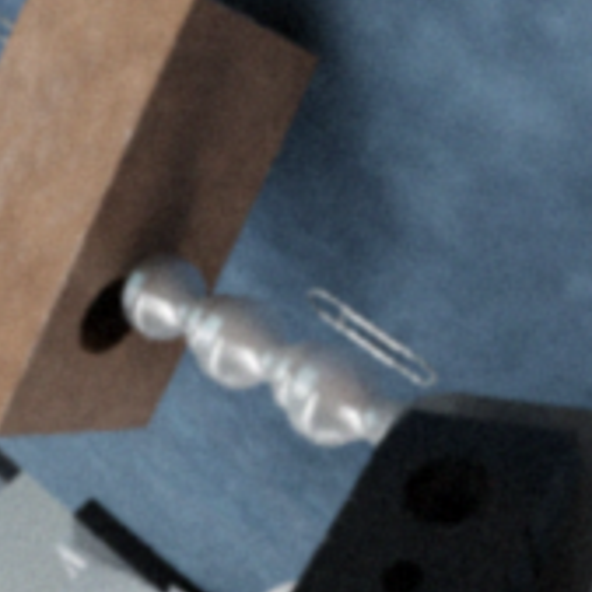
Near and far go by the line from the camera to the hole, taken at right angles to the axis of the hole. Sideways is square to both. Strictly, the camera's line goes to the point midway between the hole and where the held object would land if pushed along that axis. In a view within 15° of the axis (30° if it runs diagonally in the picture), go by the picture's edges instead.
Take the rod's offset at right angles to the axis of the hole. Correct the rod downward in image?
Yes
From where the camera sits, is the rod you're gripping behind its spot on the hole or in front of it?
Behind
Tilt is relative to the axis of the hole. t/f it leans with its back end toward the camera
true
